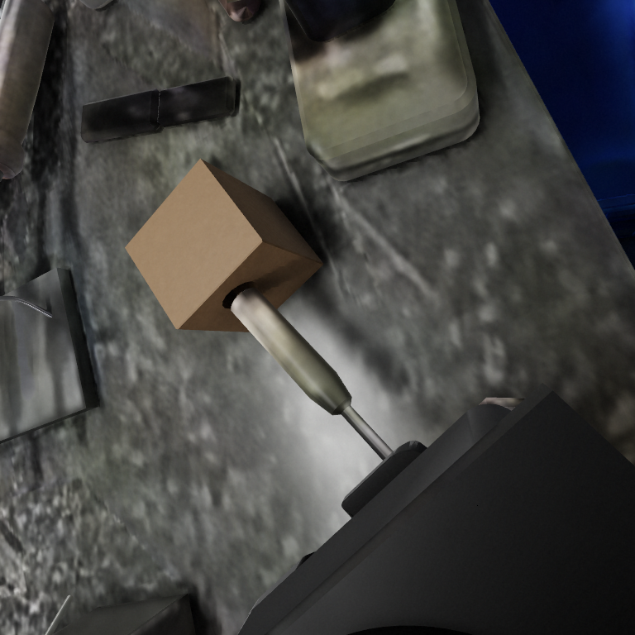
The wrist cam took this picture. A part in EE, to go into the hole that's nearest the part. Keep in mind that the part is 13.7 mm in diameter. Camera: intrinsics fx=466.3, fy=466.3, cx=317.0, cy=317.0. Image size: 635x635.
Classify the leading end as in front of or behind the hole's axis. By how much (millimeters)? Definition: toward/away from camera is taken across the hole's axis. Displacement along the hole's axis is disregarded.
0 mm
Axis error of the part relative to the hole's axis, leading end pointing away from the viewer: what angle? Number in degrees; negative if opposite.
3
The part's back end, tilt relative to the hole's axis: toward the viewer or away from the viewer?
toward
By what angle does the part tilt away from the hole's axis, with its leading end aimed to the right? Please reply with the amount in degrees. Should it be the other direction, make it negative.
-7
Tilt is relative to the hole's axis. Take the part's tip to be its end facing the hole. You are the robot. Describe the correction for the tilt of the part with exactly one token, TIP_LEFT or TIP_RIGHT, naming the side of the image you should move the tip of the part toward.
TIP_RIGHT
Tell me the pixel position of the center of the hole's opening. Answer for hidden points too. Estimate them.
(240, 295)
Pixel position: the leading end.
(241, 297)
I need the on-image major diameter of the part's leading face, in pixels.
30 px
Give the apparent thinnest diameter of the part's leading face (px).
14 px
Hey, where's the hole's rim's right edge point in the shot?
(257, 283)
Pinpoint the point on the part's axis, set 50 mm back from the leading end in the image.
(322, 385)
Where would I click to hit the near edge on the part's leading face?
(237, 291)
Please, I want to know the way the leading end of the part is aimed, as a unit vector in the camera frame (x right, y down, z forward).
[-0.66, -0.67, 0.35]
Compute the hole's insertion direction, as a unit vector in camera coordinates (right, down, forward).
[-0.58, -0.76, 0.31]
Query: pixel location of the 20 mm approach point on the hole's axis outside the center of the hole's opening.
(266, 332)
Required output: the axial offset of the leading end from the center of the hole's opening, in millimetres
1 mm
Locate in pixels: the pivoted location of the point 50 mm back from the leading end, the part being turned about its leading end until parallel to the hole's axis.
(311, 396)
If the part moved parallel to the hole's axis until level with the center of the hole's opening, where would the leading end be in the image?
(240, 295)
